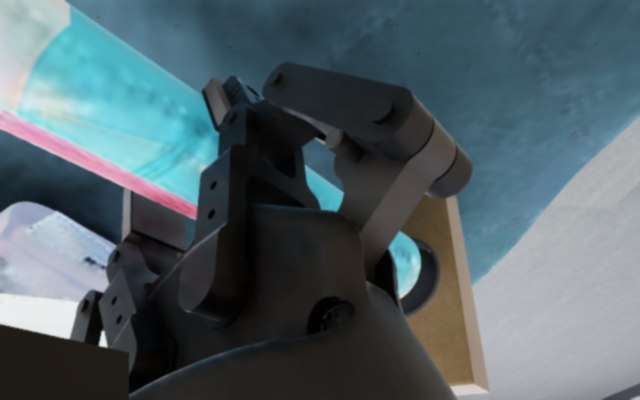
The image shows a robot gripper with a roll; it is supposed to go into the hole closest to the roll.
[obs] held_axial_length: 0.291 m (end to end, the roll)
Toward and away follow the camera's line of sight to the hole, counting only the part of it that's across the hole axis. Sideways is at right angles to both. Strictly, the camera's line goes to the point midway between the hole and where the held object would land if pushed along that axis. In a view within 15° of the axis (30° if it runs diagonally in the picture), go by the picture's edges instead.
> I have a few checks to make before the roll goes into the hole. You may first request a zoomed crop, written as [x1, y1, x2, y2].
[90, 40, 450, 400]
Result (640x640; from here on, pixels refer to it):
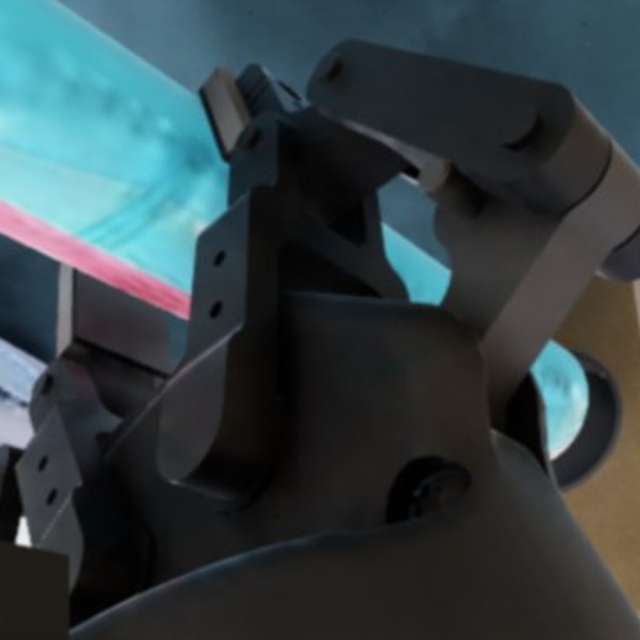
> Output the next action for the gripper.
Tilt the roll's back end 5° toward the top of the picture, pivoting on its leading end. Then slide it straight in.
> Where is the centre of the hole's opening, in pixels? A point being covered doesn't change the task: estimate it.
(546, 420)
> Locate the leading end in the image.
(530, 407)
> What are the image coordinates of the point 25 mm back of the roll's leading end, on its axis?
(487, 382)
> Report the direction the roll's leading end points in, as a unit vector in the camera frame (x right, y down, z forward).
[0.65, 0.42, 0.63]
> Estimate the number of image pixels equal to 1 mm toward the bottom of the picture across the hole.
2.9
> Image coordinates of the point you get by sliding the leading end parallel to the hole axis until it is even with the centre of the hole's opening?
(547, 420)
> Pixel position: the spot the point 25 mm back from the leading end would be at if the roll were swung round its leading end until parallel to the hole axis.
(491, 377)
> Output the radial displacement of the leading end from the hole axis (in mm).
0.6
